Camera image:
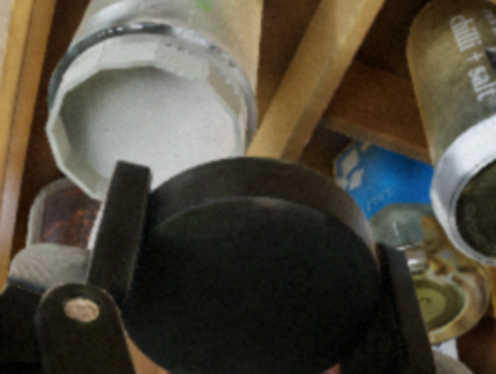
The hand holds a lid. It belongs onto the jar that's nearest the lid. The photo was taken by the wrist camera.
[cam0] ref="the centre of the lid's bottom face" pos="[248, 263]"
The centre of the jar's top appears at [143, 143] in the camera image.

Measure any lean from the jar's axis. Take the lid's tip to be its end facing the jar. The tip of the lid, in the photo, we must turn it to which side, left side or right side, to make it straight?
right
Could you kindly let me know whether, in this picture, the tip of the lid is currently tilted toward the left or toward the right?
The tip is tilted toward the left.
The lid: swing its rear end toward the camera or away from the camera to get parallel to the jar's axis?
away
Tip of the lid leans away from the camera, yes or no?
Yes
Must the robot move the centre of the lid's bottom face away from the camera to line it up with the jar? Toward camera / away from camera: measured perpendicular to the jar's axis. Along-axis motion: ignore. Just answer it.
no
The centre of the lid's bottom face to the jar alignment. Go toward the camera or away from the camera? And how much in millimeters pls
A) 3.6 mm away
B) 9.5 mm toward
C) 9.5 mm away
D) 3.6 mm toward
D
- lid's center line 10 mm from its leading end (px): [249, 299]
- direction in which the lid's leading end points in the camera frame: [-0.02, -0.67, 0.75]
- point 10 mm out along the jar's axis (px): [136, 174]
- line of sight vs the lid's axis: 41.1°
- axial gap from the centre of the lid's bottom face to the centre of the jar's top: 27.0 mm
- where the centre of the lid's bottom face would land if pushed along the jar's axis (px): [254, 172]
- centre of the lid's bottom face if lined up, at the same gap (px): [122, 233]
